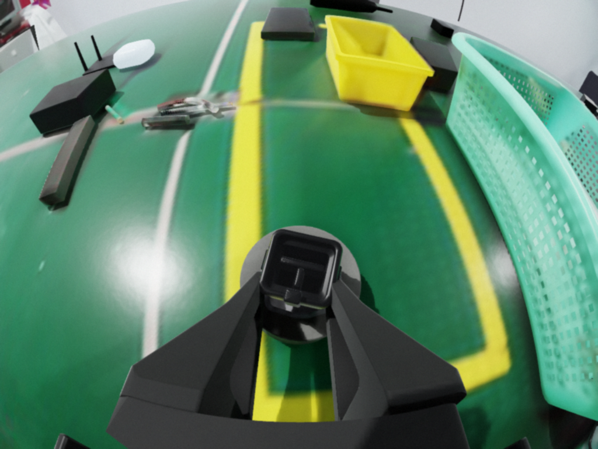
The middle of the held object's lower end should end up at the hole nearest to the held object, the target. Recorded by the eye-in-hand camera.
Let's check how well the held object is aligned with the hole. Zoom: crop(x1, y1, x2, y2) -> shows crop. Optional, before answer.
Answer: crop(230, 200, 360, 330)
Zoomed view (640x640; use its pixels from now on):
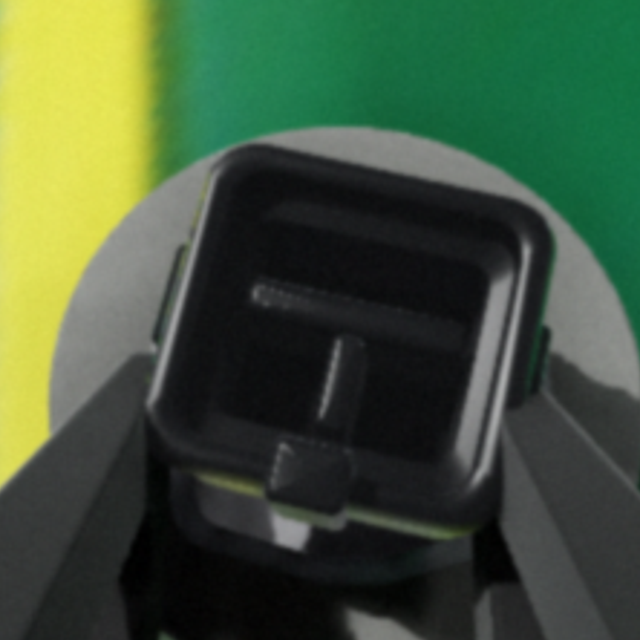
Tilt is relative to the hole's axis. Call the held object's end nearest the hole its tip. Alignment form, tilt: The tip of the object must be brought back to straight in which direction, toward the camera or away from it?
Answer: The tip must be brought back 7° toward the camera.
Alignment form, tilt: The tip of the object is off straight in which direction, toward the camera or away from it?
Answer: The tip is off straight by 7° away from the camera.
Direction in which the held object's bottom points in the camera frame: [0.02, 0.39, 0.92]
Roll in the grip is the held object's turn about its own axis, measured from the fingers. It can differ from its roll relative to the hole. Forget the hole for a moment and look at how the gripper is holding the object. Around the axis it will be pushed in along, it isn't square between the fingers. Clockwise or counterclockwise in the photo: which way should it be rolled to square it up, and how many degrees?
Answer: counterclockwise, 13 degrees
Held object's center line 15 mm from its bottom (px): (352, 351)
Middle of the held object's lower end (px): (354, 385)
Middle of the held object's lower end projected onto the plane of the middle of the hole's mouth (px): (351, 397)
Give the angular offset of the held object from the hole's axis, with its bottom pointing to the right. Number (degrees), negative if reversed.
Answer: 4
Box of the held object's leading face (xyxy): [184, 232, 518, 545]
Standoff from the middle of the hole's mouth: 3.8 mm
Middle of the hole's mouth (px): (352, 390)
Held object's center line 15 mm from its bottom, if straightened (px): (367, 333)
